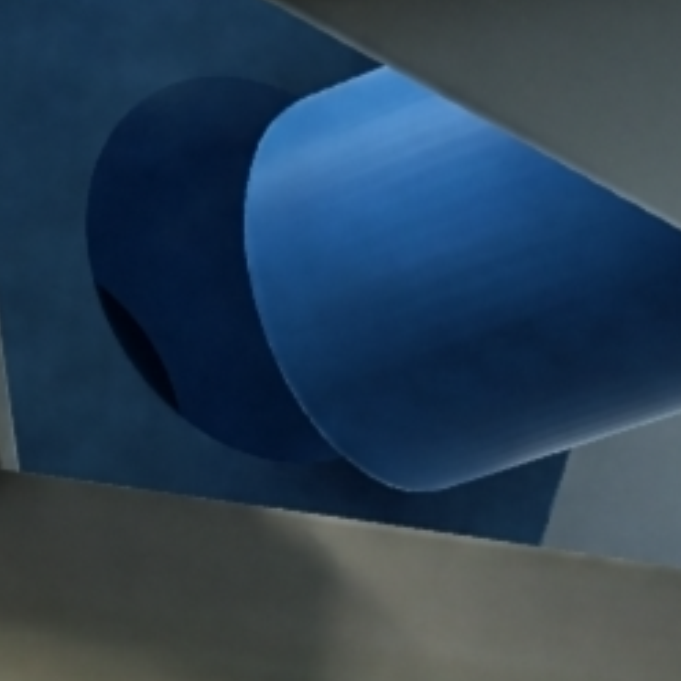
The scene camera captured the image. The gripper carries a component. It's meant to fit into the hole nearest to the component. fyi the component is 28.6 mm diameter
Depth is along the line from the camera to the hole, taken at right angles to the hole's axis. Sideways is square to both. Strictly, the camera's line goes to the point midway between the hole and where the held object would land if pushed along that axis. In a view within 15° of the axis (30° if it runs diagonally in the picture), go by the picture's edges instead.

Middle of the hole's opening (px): (264, 266)
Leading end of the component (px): (364, 297)
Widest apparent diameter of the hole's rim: 412 px
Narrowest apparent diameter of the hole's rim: 314 px
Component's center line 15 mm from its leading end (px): (542, 232)
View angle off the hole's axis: 40 degrees
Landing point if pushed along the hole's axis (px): (298, 337)
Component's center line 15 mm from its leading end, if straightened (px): (491, 220)

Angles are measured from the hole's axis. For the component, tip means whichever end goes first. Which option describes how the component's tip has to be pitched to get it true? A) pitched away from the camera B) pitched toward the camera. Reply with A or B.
A

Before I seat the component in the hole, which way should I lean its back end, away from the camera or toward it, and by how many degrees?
Toward the camera, by 16 degrees.

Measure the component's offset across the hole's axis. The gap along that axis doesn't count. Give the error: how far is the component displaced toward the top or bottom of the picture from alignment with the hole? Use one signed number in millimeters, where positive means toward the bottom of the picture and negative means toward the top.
+5.5 mm

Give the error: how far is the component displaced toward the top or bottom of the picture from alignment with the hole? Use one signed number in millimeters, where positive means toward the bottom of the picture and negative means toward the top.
+5.5 mm
